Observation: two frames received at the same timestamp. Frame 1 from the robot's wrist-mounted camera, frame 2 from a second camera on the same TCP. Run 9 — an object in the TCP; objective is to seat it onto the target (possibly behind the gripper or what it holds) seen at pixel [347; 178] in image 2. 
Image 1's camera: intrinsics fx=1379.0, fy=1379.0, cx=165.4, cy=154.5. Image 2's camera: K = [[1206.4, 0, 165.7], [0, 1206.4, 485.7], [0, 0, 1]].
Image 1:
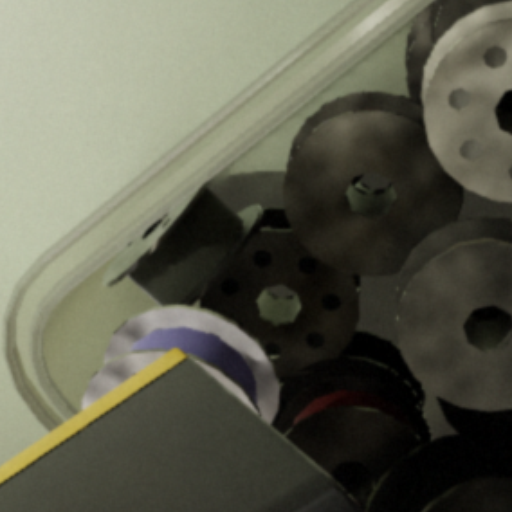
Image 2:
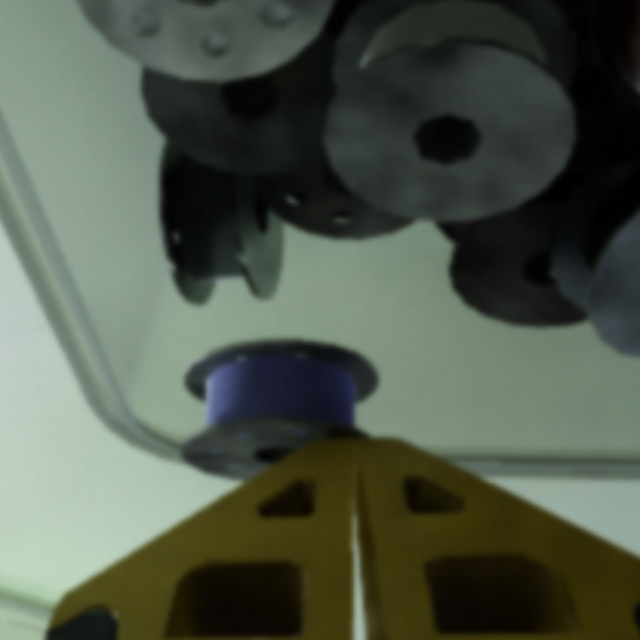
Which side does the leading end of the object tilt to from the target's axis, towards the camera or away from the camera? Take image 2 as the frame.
towards
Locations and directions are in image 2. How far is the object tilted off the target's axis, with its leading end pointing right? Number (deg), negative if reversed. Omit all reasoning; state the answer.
-5
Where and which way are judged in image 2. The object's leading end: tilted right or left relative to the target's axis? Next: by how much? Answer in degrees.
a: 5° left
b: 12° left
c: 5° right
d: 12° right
a
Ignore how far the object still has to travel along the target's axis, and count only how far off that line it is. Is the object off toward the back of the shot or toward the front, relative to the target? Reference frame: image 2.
Toward the back
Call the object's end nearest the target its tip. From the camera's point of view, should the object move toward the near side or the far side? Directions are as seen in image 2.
Toward the near side.
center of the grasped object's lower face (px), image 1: [191, 379]
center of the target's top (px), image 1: [278, 305]
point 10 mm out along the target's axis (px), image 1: [272, 339]
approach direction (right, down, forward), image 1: [0.15, -0.32, 0.94]
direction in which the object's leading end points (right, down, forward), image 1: [0.26, -0.48, 0.84]
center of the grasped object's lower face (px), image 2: [280, 378]
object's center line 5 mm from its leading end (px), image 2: [280, 421]
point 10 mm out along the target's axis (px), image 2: [340, 248]
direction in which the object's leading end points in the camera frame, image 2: [0.04, -0.96, 0.29]
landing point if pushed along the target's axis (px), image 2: [299, 216]
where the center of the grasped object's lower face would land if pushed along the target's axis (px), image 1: [213, 298]
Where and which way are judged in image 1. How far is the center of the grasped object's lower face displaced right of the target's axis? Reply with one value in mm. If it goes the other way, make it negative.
-8
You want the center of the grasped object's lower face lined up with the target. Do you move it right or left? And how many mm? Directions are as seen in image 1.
right, 8 mm
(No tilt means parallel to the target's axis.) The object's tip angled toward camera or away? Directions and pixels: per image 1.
toward
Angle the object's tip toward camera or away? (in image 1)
away
